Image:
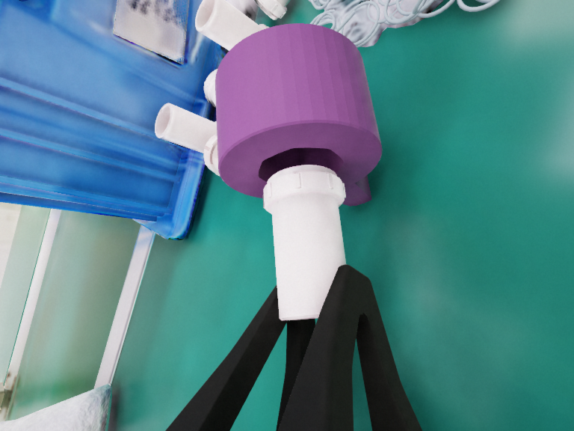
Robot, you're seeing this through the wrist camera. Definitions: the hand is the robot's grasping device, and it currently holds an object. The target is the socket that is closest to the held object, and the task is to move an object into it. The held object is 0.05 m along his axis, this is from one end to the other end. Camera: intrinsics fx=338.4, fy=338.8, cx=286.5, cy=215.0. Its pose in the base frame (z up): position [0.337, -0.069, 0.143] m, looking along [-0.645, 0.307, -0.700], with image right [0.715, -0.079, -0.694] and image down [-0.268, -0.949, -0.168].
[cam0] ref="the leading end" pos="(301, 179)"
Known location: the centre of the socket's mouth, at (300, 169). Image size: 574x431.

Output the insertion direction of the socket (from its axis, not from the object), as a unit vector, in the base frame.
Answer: [-0.03, 1.00, 0.00]

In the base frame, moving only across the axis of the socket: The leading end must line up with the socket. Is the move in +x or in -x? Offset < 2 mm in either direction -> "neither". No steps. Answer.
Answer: +x

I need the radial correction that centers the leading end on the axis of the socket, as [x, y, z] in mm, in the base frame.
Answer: [3.2, 0.1, 4.0]

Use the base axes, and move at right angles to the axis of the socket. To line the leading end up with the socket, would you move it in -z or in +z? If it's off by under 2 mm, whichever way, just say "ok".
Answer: +z

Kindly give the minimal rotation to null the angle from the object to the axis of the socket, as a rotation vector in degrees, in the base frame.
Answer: [0, 0, 1]

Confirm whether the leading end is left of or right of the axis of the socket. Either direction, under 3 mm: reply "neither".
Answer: neither

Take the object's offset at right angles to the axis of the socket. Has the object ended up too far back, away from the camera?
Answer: Yes

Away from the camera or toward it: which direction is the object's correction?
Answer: Toward the camera.

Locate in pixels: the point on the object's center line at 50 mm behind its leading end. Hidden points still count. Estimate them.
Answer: (315, 316)

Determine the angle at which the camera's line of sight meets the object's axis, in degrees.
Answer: 66 deg

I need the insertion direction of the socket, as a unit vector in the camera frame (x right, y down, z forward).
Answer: [-0.10, -0.94, 0.33]

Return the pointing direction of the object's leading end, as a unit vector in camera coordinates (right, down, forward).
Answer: [-0.08, -0.95, 0.31]

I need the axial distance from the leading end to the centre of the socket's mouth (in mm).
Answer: 1.9 mm

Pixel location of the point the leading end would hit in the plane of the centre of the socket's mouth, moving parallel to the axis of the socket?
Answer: (301, 175)
